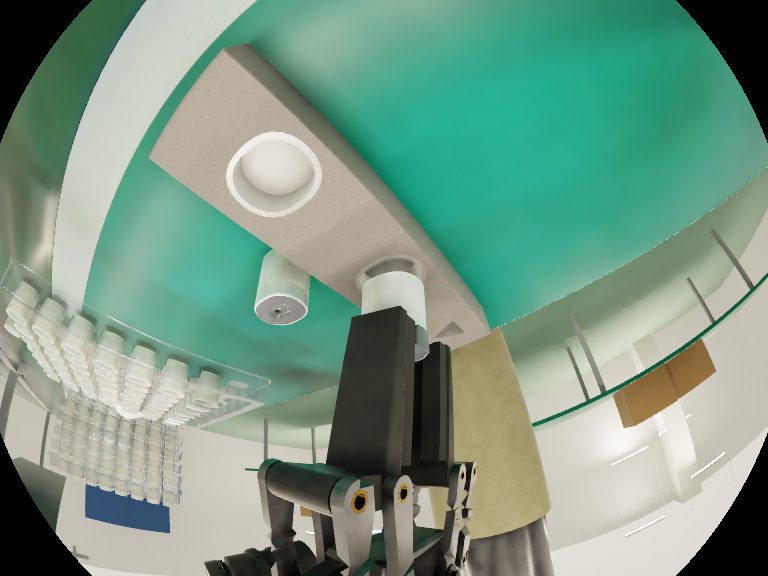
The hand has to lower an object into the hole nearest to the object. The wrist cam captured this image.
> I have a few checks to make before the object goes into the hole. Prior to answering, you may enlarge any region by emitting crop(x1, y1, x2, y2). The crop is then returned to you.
crop(330, 240, 430, 340)
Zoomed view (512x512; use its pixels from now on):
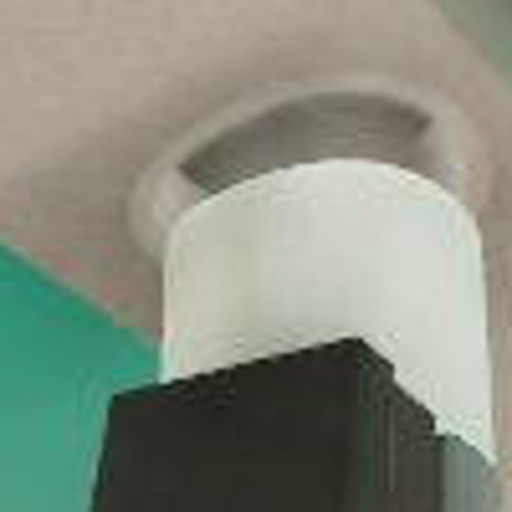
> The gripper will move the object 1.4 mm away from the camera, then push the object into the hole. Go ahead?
No. Tilt the object's back end 8 degrees right and 4 degrees towards the camera, pivoting on its leading end. Then make that move, and guide it straight in.
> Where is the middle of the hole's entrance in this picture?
[312, 201]
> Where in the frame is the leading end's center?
[323, 251]
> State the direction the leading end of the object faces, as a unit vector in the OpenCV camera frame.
[0.01, -0.83, 0.55]
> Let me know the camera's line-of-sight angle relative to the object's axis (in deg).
57 degrees
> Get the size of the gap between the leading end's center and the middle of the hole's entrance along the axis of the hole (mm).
7.6 mm
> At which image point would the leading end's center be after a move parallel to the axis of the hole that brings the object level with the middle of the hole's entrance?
[313, 192]
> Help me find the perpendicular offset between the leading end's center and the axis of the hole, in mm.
1.4 mm
